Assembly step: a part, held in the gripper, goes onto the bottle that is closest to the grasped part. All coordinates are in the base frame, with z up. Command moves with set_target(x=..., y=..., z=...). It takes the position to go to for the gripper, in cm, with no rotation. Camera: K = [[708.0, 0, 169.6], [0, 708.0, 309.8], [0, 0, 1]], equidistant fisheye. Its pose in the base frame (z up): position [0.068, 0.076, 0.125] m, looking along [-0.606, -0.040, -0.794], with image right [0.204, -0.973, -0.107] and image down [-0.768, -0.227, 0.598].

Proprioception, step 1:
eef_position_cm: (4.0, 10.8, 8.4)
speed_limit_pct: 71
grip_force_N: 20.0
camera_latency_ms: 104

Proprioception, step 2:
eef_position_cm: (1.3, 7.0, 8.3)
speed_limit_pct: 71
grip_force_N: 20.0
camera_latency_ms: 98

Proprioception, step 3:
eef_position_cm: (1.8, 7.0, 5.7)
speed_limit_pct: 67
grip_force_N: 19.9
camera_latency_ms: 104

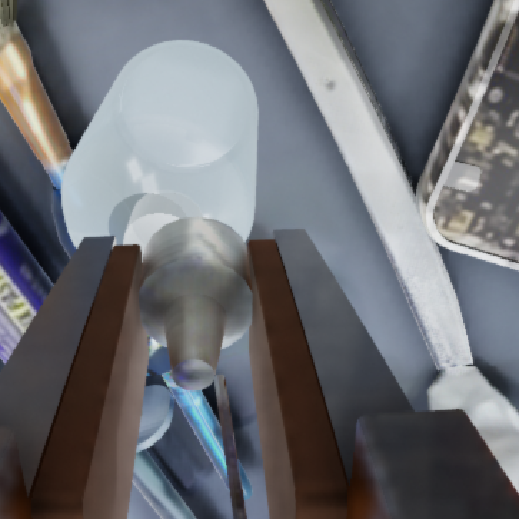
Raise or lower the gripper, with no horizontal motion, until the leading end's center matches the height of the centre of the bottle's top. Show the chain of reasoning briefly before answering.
Now at (1.8, 7.0, 5.7)
Move by (0.0, 0.0, -0.3)
x: 1.8 + 0.0 = 1.8
y: 7.0 + 0.0 = 7.0
z: 5.7 - 0.3 = 5.4
Answer: set_target(x=1.8, y=7.0, z=5.4)

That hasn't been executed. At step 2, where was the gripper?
(1.3, 7.0, 8.3)

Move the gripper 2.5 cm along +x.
set_target(x=4.3, y=7.0, z=5.7)
